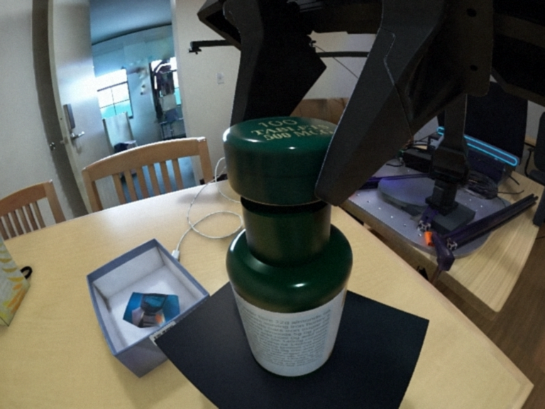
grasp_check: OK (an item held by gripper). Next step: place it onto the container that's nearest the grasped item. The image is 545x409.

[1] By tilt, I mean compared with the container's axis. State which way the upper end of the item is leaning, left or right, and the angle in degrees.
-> Right, 3 degrees

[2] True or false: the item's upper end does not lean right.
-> false

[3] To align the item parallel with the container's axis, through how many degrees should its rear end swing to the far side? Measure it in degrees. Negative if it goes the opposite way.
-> 3

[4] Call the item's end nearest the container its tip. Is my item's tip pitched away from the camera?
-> Yes.

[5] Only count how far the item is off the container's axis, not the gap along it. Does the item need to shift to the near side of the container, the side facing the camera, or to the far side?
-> near

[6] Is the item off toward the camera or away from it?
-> away
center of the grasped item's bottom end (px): (285, 176)
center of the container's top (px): (285, 193)
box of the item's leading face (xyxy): [228, 157, 342, 206]
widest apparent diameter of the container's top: 92 px
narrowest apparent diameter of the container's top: 41 px
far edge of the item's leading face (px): (284, 157)
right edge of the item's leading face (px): (340, 176)
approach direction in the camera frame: [0.07, 0.87, 0.48]
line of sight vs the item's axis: 65°
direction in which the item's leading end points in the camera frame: [0.03, 0.85, 0.52]
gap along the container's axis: 4.2 mm
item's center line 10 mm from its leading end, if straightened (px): (283, 149)
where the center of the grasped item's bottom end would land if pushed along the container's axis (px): (285, 187)
